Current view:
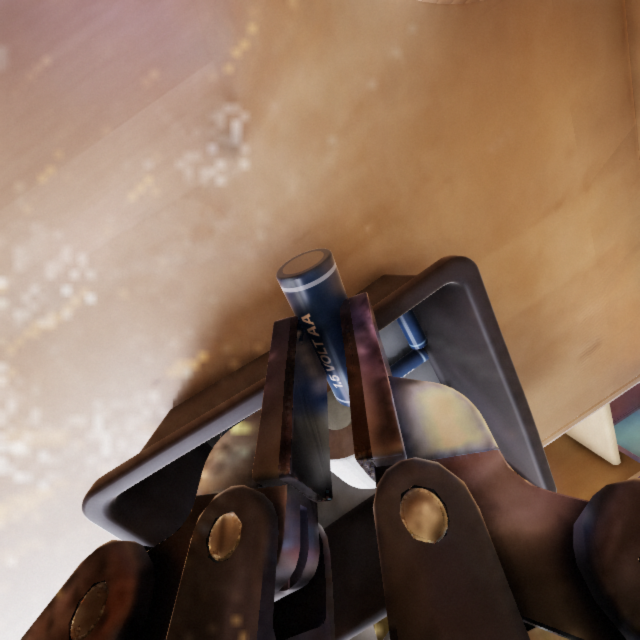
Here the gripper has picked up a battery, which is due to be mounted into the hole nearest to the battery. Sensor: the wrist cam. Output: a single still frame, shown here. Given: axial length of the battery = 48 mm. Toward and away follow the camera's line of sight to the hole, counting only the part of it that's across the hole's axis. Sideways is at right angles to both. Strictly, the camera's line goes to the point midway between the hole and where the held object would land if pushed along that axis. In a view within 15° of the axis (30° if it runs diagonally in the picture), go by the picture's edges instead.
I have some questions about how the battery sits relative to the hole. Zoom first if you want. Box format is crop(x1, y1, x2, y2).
crop(220, 210, 480, 470)
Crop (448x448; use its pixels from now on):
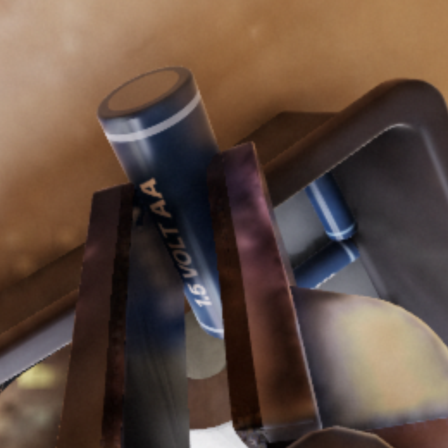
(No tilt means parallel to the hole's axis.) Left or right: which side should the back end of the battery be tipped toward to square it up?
Left
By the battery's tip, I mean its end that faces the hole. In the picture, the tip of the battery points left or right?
left
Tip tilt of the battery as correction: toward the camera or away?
As correction, the tip should be tilted 2° away from the camera.
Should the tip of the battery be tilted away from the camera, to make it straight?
Yes
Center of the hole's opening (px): (203,339)
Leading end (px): (234,311)
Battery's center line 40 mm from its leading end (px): (160,137)
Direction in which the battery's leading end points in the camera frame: [0.34, 0.77, 0.53]
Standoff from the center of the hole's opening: 3.4 mm
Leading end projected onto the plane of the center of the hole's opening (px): (241,320)
